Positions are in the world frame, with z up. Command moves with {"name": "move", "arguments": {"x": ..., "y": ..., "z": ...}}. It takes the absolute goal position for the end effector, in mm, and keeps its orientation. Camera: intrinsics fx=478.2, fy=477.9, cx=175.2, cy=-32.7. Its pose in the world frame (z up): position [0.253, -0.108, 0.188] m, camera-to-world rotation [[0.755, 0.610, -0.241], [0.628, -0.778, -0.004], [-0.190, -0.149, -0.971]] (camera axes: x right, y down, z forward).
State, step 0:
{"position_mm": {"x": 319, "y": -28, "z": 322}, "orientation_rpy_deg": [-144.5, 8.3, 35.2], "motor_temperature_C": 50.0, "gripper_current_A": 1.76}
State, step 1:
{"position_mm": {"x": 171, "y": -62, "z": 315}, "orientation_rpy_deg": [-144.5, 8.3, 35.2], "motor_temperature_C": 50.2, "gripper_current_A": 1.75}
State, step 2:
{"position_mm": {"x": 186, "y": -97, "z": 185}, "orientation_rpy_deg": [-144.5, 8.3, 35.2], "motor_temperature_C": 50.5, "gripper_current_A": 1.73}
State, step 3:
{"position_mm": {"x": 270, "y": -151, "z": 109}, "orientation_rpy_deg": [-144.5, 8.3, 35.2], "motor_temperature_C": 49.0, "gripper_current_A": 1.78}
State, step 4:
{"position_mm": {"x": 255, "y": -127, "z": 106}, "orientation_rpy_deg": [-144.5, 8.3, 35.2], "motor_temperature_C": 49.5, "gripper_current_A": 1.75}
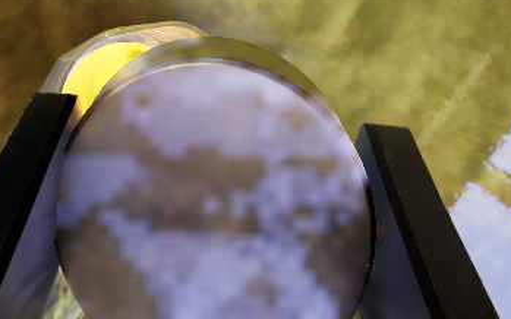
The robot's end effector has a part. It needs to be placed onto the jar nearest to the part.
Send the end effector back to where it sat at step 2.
{"name": "move", "arguments": {"x": 186, "y": -97, "z": 185}}
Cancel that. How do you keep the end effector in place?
{"name": "move", "arguments": {"x": 255, "y": -127, "z": 106}}
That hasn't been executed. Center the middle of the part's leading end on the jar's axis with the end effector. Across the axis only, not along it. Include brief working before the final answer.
Now at {"x": 255, "y": -127, "z": 106}
Move by {"x": -22, "y": -13, "z": 0}
x: 255 - 22 = 233
y: -127 - 13 = -140
z: 106 + 0 = 106
Final answer: {"name": "move", "arguments": {"x": 233, "y": -140, "z": 106}}
